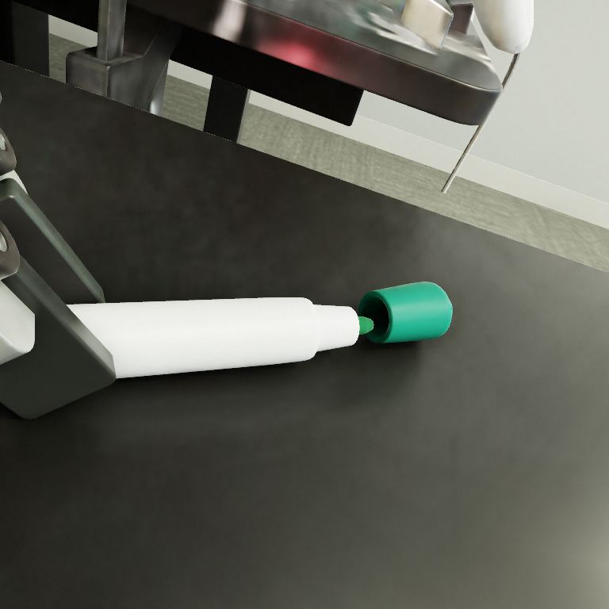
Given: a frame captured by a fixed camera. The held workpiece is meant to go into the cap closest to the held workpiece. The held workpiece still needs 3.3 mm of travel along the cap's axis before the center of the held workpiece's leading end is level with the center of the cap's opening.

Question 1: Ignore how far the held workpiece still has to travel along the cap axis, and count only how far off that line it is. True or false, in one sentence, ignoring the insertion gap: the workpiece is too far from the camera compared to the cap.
False, it is not too far from the camera.
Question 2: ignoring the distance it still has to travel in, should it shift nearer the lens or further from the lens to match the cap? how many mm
further from the lens, 3 mm
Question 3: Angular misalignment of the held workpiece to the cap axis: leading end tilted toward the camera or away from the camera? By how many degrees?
Toward, 4°
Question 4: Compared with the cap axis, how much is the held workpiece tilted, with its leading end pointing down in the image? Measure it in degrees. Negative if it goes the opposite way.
+3
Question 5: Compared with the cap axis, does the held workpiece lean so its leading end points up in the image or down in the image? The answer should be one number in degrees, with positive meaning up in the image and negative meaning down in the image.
-3
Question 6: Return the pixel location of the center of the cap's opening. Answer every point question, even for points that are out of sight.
(374, 317)
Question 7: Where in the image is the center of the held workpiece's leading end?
(371, 324)
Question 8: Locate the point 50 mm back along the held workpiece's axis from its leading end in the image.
(202, 335)
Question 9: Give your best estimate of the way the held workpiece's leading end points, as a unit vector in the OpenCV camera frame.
[0.91, -0.04, 0.42]
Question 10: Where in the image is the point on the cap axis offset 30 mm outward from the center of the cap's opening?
(285, 328)
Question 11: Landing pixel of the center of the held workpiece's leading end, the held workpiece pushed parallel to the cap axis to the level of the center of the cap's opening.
(380, 323)
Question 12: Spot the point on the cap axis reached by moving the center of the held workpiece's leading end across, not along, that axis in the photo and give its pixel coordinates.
(365, 318)
